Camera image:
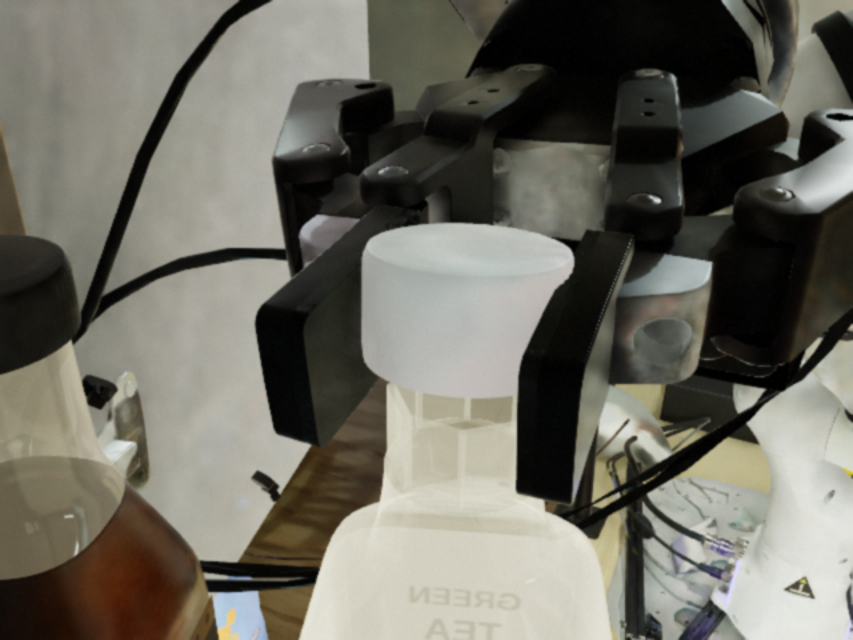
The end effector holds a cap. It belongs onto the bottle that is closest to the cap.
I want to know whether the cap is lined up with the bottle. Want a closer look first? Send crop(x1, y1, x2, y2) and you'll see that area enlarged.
crop(300, 240, 610, 550)
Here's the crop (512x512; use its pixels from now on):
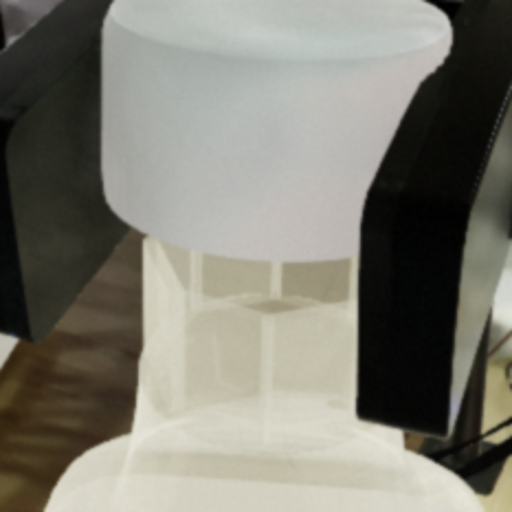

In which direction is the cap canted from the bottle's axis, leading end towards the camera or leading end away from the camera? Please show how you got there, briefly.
Leading end at (270, 190)
10 mm back along its center line: (276, 84)
If it were straight, that would be at (273, 89)
The difference has a component of 5.5 px away from the camera
At about 4.72 px/mm, that's 5.5 / 4.72 = 1.2 mm
Its top leans asin(1.2 / 10) = 7° that way, so its leading end points towards the camera
Answer: towards

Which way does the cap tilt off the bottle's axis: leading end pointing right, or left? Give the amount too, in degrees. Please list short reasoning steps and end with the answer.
Leading end at (270, 190)
10 mm back along its center line: (276, 84)
If it were straight, that would be at (273, 89)
The difference has a component of 2.3 px right
At about 11.43 px/mm, that's 2.3 / 11.43 = 0.2 mm
Its top leans asin(0.2 / 10) = 1° that way, so its leading end points left
Answer: left, 1°

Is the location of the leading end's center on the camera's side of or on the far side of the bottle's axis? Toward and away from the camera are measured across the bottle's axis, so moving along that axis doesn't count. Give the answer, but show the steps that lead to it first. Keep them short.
Leading end at (270, 190), bottle at (274, 247)
Gap along the axis ≈ 7.4 mm
Pushed straight on, it lands at (268, 259)
Its miss has a component of 12.6 px towards the camera
Scale that way ≈ 5.63 px/mm
Offset = 12.6 / 5.63 = 2.2 mm
Answer: camera's side

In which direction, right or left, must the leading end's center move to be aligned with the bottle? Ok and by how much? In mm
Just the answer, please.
right, 0.6 mm
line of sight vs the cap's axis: 68°
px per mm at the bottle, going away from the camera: 5.5
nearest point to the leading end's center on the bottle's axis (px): (277, 178)
